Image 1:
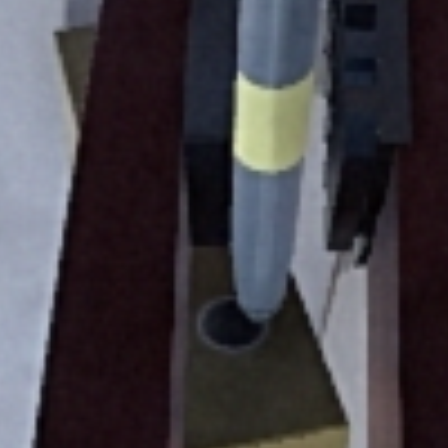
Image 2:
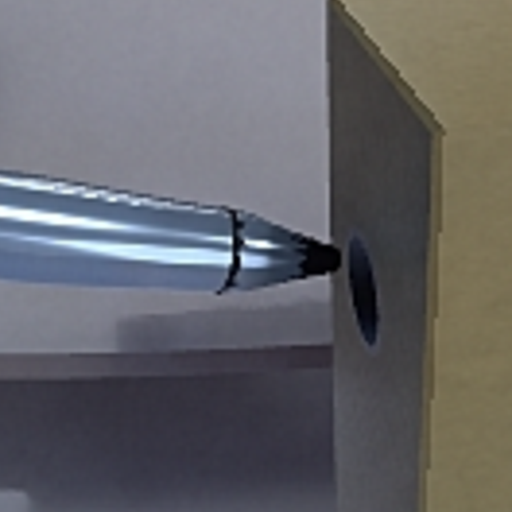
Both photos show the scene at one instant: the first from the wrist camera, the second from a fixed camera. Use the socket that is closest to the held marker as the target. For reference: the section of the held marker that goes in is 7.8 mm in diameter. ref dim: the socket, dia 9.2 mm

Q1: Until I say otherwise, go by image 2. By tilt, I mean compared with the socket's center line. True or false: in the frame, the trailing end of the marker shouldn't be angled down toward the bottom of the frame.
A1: False
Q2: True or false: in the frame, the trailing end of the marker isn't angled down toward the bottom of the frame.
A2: True
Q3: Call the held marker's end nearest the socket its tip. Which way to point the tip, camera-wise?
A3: Toward the camera.
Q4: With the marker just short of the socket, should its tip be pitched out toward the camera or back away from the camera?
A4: Out toward the camera
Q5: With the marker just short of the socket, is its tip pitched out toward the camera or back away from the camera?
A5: Back away from the camera
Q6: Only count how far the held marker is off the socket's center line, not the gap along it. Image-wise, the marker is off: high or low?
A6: High
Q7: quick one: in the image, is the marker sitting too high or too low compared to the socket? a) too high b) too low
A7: a
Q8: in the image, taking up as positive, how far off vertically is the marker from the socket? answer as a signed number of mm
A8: +2.9 mm
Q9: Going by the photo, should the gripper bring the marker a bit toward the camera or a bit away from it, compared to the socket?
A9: A bit toward the camera, 2.5 mm.
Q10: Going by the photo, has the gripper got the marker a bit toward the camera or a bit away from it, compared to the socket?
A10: A bit away from the camera, 2.5 mm.
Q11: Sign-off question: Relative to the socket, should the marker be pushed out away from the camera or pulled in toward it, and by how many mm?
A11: In toward the camera, 2.5 mm
